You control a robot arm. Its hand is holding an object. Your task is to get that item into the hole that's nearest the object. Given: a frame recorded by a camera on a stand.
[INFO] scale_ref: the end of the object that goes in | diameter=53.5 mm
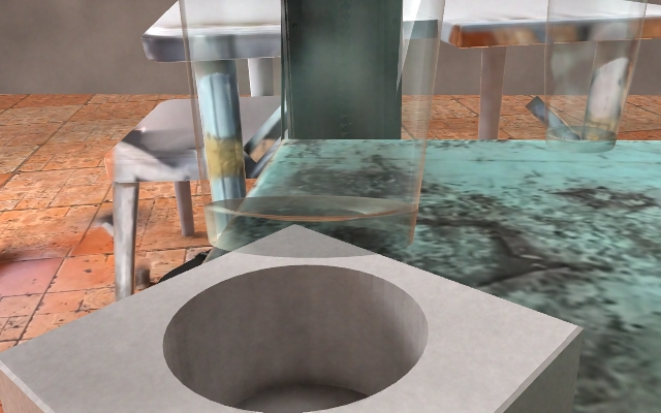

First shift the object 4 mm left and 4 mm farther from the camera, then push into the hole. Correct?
Not yet. That move goes the wrong way. Tilt the object's back end 3° left and 15° closer to the camera, pivoting on its bottom. Move the object 4 mm left and 4 mm closer to the camera. Then push it straight in.
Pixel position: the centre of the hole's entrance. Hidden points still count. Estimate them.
[296, 324]
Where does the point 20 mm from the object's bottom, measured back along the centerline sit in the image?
[312, 149]
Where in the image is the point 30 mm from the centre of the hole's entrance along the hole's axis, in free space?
[289, 202]
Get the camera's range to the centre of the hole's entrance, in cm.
14.7 cm
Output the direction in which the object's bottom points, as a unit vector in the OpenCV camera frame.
[-0.02, 0.99, 0.11]
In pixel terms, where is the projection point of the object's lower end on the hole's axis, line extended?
[292, 249]
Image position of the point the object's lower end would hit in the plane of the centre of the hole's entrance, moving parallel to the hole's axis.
[314, 313]
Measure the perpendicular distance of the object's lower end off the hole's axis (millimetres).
6
